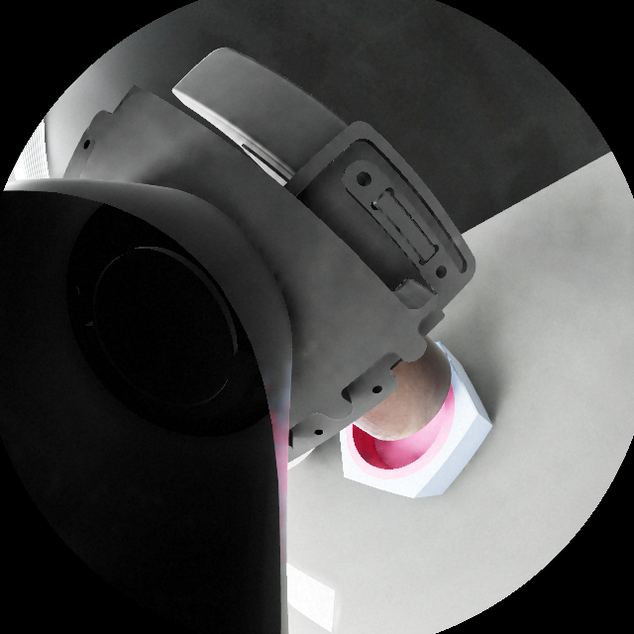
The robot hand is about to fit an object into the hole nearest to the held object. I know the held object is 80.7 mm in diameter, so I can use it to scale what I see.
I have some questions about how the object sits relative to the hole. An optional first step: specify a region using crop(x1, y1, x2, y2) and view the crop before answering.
crop(260, 260, 530, 530)
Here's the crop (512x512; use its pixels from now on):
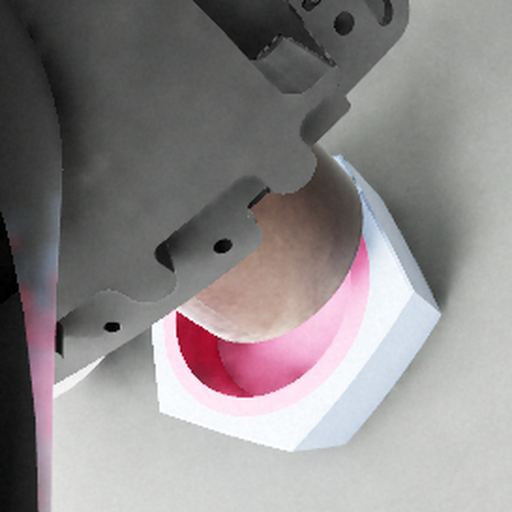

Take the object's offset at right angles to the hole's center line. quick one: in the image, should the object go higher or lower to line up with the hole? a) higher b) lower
b

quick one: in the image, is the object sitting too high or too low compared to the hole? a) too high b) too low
a

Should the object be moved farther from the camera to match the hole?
Yes

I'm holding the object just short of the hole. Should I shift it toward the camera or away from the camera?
I should shift it away from the camera.

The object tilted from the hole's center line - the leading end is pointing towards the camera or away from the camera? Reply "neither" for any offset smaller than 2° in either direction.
towards

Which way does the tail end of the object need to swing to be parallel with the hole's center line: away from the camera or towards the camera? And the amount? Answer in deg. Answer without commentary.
towards, 7°

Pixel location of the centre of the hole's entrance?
(253, 293)

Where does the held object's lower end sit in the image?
(270, 245)

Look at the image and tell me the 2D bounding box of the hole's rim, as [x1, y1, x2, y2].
[175, 197, 350, 396]

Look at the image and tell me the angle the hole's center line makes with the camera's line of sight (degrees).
38°

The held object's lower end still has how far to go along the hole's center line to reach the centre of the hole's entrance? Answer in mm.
9.1 mm

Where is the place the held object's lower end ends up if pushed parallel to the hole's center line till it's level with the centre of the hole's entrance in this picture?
(282, 252)

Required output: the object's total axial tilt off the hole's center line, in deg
10°
